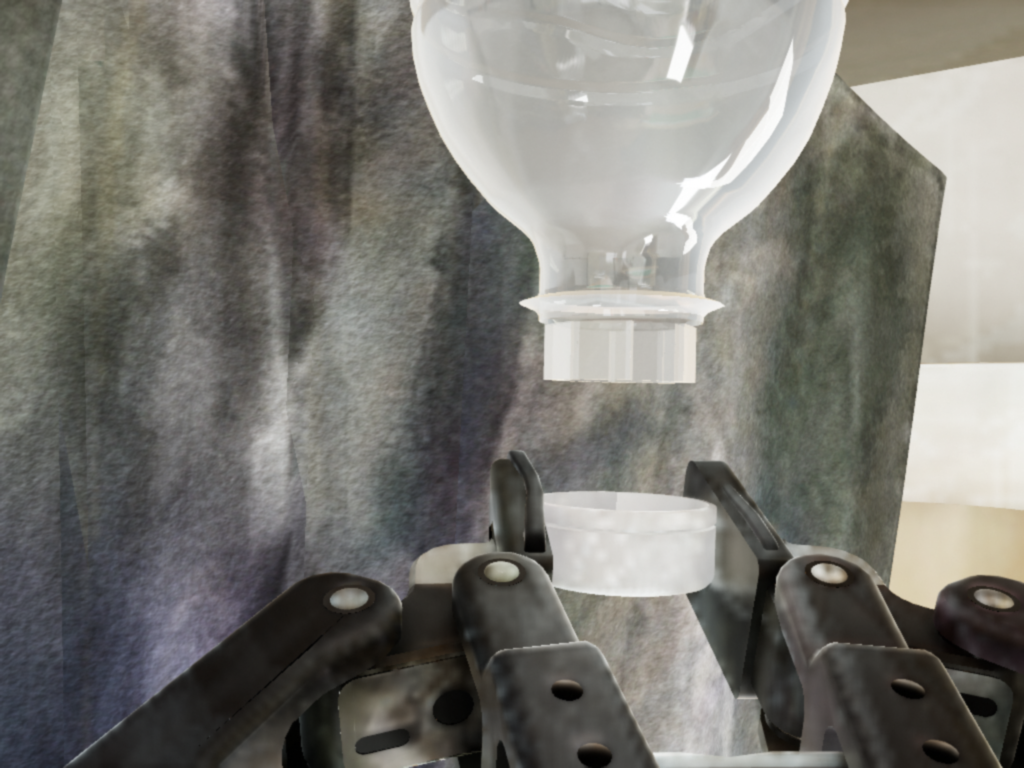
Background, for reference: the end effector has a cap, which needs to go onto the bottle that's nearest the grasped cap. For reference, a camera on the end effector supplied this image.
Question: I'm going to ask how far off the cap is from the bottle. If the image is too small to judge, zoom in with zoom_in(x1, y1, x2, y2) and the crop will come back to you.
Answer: zoom_in(450, 330, 750, 630)
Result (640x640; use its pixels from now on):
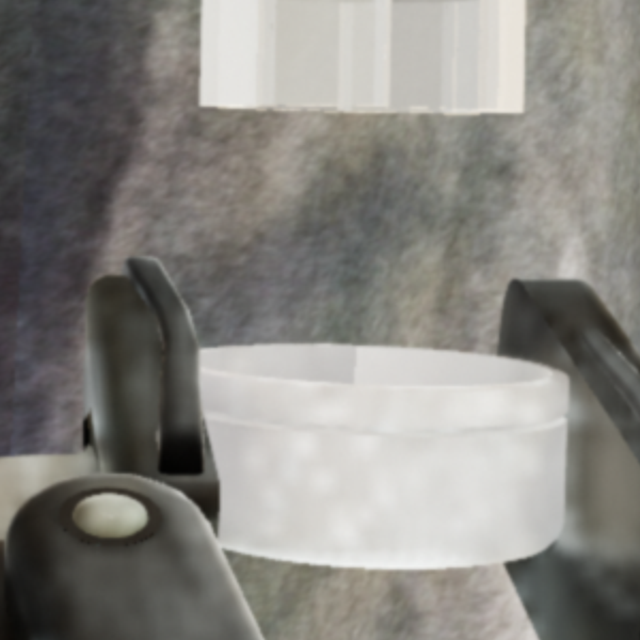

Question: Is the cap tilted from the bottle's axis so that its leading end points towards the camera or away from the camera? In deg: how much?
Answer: 1° towards

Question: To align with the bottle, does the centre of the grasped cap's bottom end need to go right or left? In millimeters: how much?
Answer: 0.7 mm left
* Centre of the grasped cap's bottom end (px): (367,364)
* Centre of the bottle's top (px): (362,109)
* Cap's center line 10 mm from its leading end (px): (363,502)
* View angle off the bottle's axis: 89°
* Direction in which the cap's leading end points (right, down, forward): [0.03, -1.00, 0.01]
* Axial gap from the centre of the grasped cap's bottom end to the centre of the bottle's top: 18.4 mm
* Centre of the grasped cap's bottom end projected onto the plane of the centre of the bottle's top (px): (371,110)
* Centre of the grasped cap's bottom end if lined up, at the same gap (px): (358,364)
